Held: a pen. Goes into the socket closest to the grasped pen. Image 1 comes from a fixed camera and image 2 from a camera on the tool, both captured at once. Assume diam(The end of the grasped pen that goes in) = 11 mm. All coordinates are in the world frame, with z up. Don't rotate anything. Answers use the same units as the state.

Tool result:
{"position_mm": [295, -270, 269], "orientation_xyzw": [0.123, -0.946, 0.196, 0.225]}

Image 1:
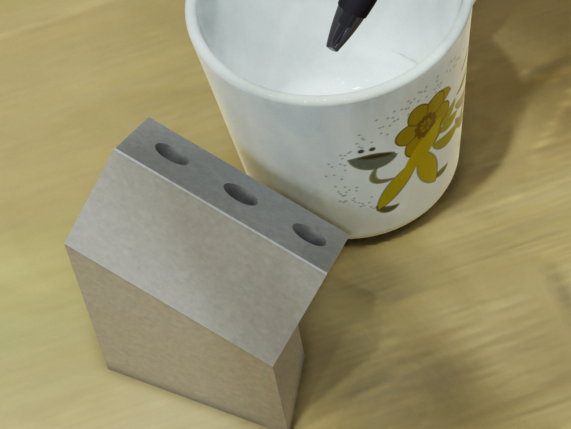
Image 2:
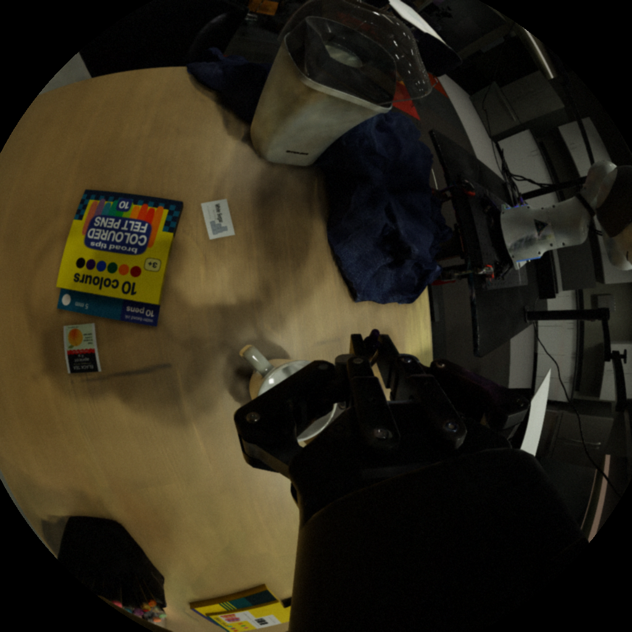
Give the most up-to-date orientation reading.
[0.123, -0.946, 0.196, 0.225]

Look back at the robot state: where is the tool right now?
[295, -270, 269]

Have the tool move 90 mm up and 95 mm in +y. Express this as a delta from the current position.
[0, 95, 90]
